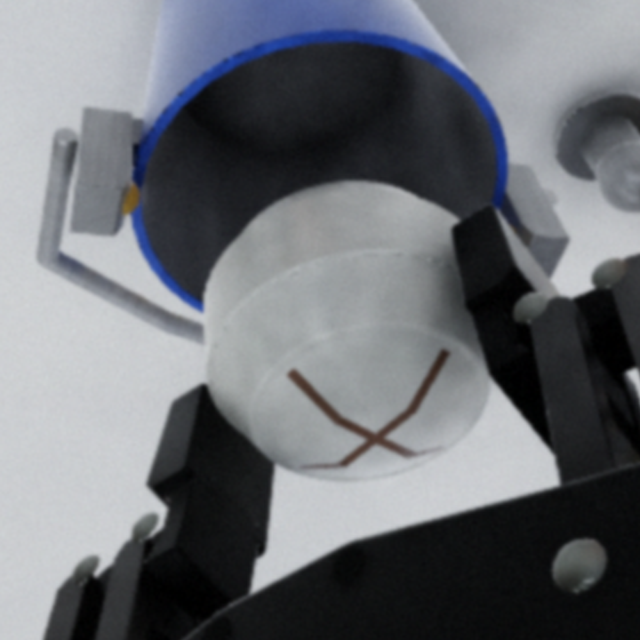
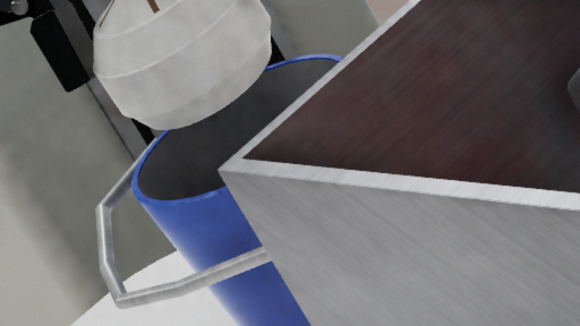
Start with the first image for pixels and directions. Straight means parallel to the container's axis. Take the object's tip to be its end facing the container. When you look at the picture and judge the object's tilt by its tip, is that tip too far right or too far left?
The tip is too far right.
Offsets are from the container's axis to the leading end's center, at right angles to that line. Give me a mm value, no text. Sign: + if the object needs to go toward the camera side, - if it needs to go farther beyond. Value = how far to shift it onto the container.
2.7
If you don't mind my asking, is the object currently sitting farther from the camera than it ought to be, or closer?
farther
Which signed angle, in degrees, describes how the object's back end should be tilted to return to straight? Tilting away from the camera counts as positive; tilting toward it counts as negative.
-2°
